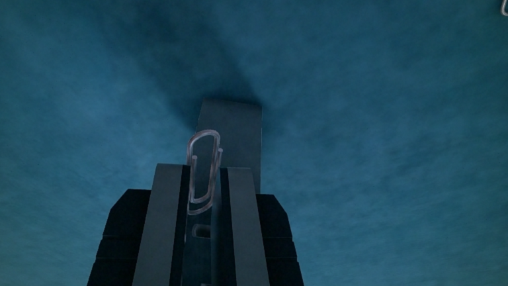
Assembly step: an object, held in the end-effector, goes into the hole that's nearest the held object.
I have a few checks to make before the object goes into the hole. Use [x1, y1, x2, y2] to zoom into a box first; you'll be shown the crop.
[140, 120, 280, 260]
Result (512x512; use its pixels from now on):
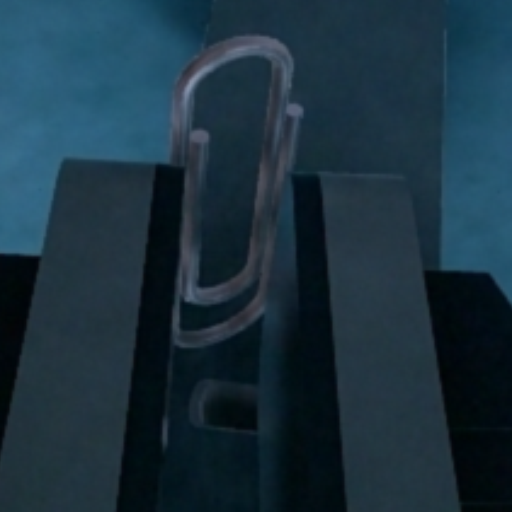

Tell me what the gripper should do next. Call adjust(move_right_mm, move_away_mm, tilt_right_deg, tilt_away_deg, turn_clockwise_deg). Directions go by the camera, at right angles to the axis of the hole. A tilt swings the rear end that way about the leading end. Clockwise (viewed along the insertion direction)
adjust(4.5, 0.3, 0, -1, 32)

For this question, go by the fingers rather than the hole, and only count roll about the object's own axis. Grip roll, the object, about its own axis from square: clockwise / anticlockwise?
anticlockwise
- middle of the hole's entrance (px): (269, 410)
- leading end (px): (216, 338)
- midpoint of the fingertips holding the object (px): (223, 360)
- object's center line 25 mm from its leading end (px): (242, 81)
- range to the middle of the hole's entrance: 9.2 cm
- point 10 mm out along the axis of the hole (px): (282, 338)
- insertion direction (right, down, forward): [-0.17, 0.70, 0.69]
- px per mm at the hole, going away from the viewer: 12.1
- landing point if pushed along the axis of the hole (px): (209, 408)
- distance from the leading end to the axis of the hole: 4.5 mm
